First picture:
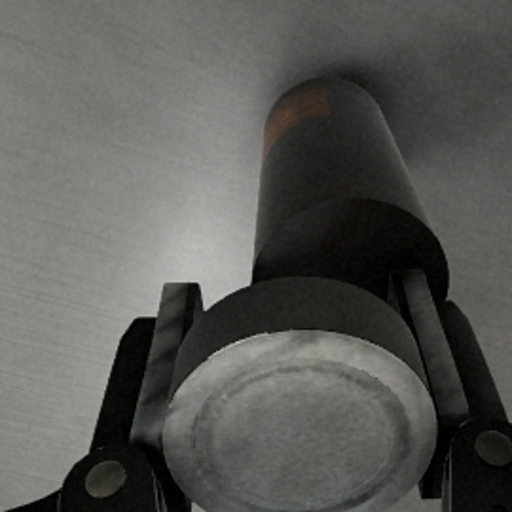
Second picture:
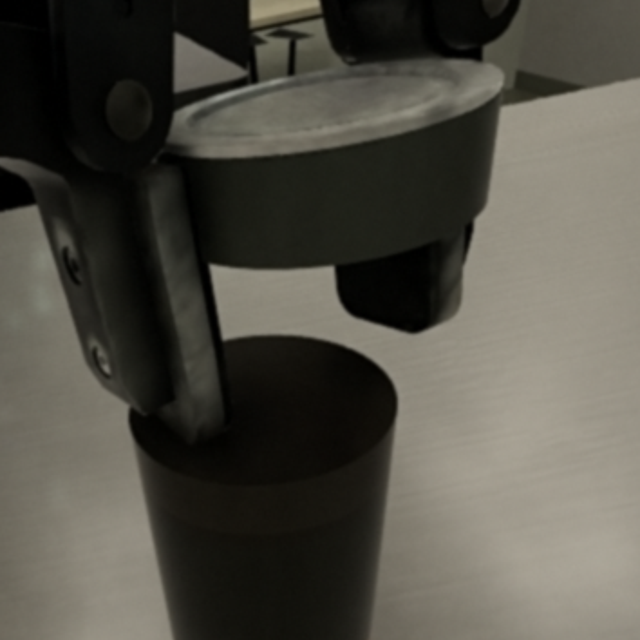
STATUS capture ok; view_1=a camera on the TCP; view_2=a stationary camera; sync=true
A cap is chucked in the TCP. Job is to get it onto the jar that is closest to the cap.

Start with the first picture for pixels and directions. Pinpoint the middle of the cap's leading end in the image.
[298, 378]

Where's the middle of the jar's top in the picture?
[350, 287]

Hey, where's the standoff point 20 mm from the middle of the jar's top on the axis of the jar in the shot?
[362, 354]

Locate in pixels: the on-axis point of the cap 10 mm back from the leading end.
[300, 427]

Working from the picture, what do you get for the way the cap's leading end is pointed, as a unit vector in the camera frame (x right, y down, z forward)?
[-0.05, -0.41, 0.91]

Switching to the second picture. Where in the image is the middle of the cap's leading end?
[317, 208]

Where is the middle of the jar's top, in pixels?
[257, 399]

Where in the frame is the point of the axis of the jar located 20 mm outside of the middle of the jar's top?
[250, 273]

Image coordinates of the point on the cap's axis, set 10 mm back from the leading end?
[316, 125]

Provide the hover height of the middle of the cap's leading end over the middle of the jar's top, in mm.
25.2

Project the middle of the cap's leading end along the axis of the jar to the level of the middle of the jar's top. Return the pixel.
[314, 372]

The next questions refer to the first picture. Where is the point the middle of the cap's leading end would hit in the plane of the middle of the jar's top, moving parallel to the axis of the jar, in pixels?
[295, 289]

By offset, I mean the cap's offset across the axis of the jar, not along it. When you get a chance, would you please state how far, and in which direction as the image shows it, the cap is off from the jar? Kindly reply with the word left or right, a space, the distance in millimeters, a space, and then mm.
left 11.1 mm

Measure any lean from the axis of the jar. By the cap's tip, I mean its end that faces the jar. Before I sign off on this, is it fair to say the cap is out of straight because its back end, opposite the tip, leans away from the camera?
Yes

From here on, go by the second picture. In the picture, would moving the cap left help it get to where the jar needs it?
Yes

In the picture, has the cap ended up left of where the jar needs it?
No
